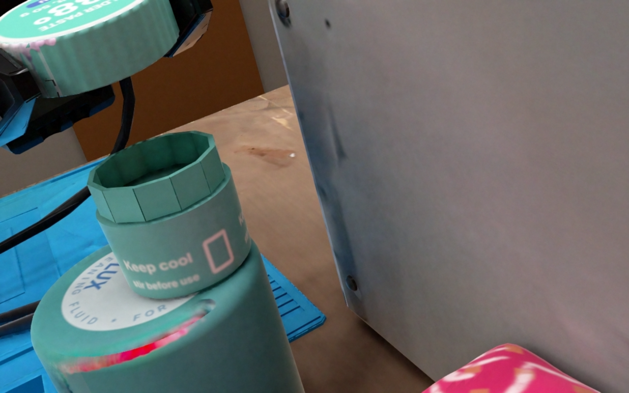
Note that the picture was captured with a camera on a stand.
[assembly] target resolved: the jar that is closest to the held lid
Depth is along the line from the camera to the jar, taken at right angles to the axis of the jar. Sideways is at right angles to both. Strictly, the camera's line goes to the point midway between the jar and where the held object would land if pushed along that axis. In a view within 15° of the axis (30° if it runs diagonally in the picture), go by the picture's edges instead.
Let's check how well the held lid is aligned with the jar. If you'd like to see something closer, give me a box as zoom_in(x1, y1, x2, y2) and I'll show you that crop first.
zoom_in(0, 0, 370, 370)
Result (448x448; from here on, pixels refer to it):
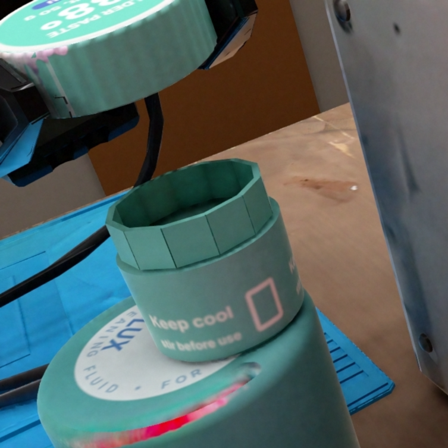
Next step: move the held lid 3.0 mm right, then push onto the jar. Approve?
No. Swing the held lid's top 2 deg right and 9 deg farther from the camera, pivoting on its lower end. Then make that move, and slide it straight on.
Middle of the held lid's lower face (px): (118, 67)
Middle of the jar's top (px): (183, 192)
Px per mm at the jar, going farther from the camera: 1.6
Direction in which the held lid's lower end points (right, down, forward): [0.20, 0.79, 0.58]
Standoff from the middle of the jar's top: 27.1 mm
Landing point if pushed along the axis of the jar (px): (169, 198)
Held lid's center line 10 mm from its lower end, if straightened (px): (97, 13)
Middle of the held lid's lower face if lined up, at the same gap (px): (134, 62)
